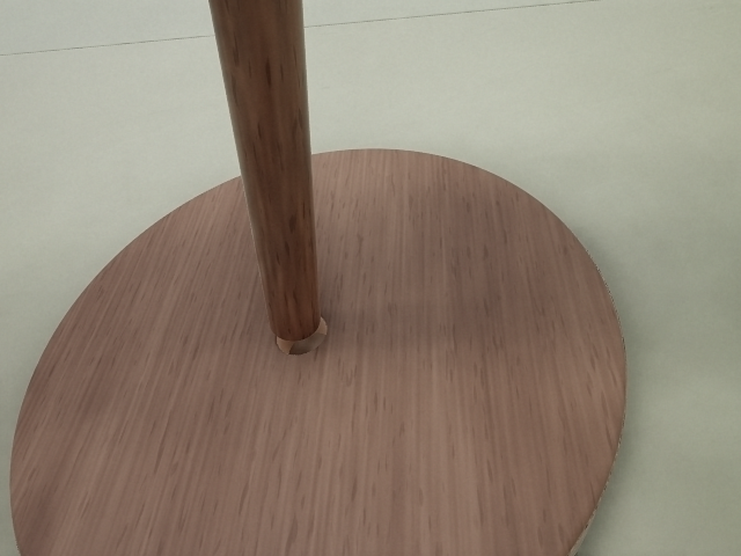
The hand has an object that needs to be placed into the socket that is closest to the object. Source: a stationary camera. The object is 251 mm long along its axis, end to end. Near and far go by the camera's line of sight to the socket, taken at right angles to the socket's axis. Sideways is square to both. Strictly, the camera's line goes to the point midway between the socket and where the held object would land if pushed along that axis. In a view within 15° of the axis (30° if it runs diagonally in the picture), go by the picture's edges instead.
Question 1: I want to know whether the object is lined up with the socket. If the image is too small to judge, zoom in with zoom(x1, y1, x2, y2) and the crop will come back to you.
zoom(150, 210, 340, 400)
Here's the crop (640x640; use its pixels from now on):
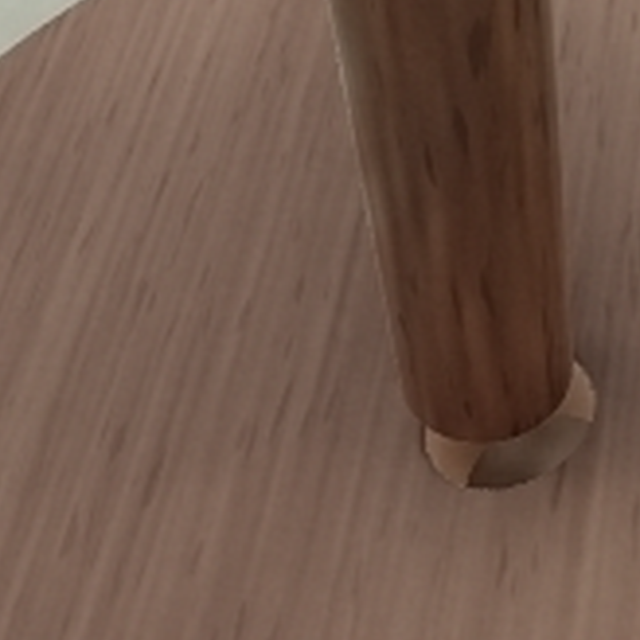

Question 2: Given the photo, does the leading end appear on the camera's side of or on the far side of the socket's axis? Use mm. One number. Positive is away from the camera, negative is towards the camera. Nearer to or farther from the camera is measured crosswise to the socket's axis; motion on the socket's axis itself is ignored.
-1

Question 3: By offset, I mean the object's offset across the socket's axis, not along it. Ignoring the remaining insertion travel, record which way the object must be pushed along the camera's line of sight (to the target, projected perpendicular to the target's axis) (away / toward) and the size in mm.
Away, 1 mm

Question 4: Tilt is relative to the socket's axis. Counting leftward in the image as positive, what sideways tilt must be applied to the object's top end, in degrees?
11°

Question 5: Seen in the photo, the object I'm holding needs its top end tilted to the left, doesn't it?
Yes

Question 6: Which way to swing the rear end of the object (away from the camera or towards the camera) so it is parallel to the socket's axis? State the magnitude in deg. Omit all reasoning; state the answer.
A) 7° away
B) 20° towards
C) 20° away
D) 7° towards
A
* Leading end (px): (487, 376)
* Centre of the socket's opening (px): (506, 409)
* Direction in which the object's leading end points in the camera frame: [-0.04, 0.64, 0.77]
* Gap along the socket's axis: 5 mm
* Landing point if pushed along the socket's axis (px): (508, 417)
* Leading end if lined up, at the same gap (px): (485, 368)
